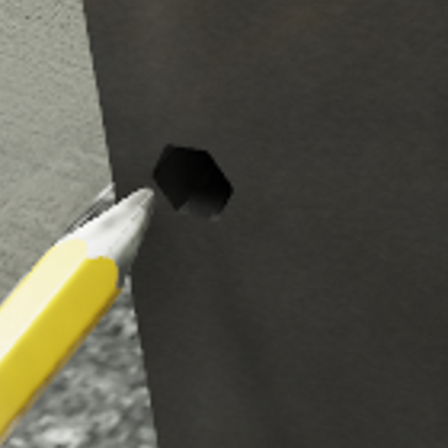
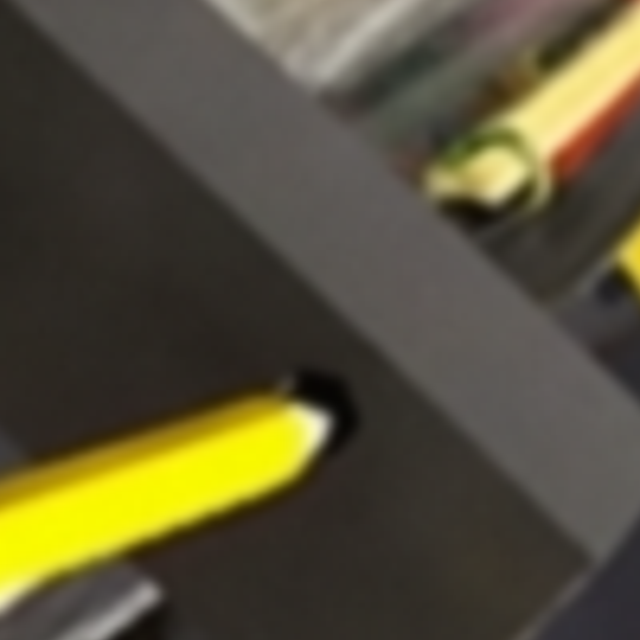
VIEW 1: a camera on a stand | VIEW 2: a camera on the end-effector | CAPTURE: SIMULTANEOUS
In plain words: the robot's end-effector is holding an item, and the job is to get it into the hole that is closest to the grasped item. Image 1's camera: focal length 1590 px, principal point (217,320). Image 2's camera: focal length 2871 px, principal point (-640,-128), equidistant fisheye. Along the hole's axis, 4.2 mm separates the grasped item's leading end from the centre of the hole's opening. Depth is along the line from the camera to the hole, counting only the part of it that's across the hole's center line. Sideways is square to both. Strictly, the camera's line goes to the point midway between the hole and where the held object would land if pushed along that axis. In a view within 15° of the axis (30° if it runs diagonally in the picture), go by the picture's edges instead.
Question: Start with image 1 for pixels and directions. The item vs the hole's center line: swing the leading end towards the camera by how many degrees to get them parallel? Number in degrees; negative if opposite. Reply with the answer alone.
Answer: -10
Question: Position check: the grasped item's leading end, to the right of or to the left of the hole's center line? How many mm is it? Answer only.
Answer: 2.2 mm left
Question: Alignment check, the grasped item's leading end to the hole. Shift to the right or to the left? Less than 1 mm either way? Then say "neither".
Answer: right
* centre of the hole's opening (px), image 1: (192,182)
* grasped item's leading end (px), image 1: (150,193)
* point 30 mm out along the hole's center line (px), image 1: (21,383)
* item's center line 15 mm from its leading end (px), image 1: (58,305)
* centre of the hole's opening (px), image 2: (317,411)
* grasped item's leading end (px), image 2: (321,420)
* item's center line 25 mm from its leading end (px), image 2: (194,467)
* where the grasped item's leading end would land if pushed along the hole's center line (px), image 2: (338,405)
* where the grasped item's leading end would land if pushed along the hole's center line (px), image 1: (171,169)
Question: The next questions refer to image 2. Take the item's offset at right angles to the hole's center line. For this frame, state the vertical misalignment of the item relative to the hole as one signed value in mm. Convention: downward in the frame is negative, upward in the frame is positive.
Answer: +1.0 mm
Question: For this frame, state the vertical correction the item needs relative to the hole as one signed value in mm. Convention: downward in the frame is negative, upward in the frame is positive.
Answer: -1.0 mm
